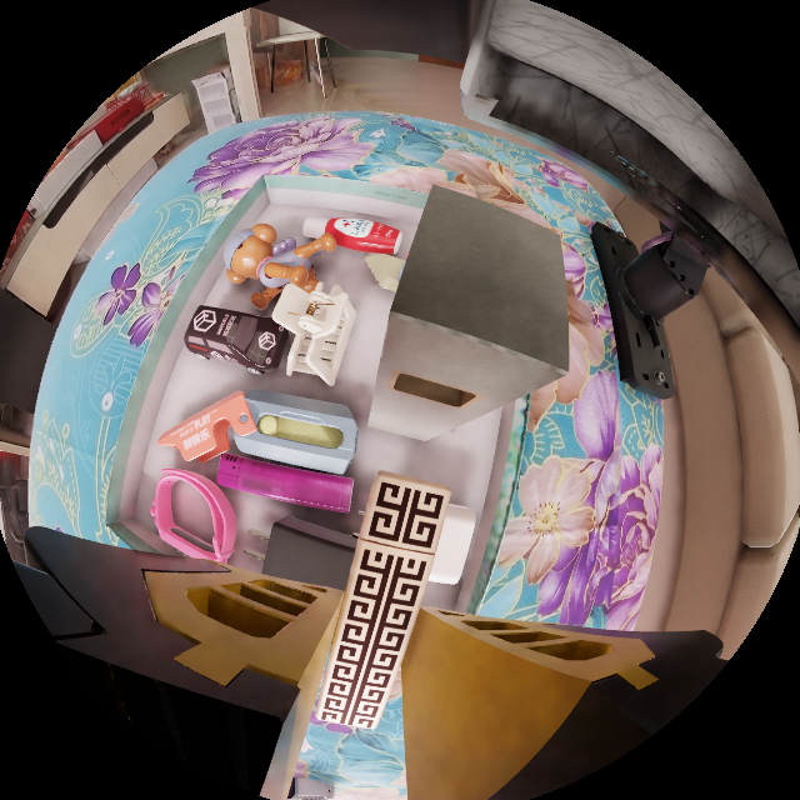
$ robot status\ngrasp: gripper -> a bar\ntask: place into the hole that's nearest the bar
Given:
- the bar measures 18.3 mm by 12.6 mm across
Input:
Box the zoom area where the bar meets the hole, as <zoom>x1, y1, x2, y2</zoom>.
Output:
<zoom>190, 270, 640, 720</zoom>
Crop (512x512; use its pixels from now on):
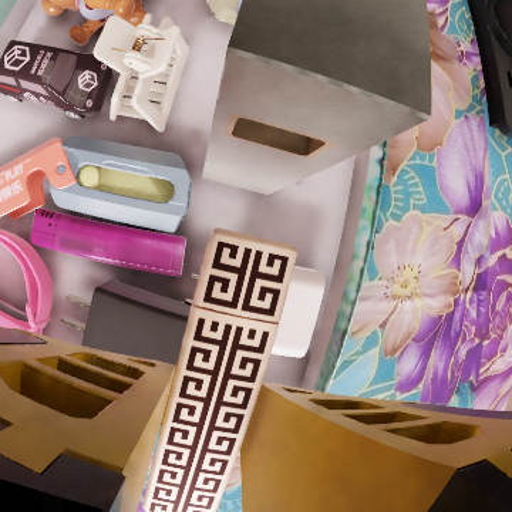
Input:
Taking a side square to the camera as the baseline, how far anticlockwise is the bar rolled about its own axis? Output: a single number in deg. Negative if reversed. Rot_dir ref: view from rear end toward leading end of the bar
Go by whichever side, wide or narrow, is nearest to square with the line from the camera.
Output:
-8
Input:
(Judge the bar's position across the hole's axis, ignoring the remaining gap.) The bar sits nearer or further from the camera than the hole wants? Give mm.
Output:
Nearer, 3.8 mm.
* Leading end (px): (253, 236)
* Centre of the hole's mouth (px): (276, 138)
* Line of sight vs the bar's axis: 90°
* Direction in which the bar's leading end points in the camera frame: [0.24, -0.94, 0.25]
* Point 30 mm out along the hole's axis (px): (246, 262)
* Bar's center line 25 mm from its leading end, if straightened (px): (226, 343)
